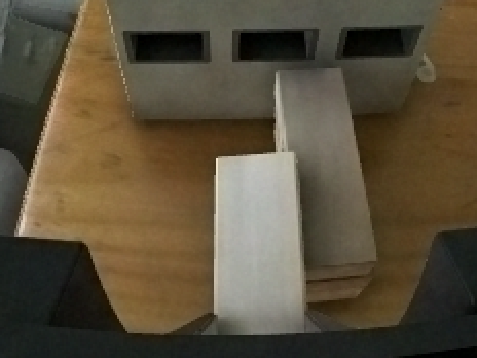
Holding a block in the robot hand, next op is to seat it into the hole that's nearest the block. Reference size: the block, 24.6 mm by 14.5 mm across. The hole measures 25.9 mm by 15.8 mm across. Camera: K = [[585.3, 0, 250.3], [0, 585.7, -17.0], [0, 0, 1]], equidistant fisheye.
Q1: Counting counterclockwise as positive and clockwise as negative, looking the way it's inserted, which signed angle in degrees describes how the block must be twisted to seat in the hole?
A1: -9°
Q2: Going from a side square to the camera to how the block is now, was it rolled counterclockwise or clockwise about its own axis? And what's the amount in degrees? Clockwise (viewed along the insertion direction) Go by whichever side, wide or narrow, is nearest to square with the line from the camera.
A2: counterclockwise, 6°
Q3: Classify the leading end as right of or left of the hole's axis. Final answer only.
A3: left
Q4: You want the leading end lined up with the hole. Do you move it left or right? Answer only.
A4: right
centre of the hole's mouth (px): [274, 45]
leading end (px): [257, 164]
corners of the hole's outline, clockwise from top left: [239, 32], [312, 30], [307, 57], [238, 59]
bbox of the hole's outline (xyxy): [238, 30, 312, 59]
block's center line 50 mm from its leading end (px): [262, 318]
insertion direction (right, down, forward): [-0.05, -0.71, 0.70]
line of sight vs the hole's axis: 52°
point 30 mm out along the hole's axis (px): [281, 115]
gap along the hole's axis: 47.7 mm
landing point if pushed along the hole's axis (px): [250, 46]
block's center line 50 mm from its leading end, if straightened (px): [267, 318]
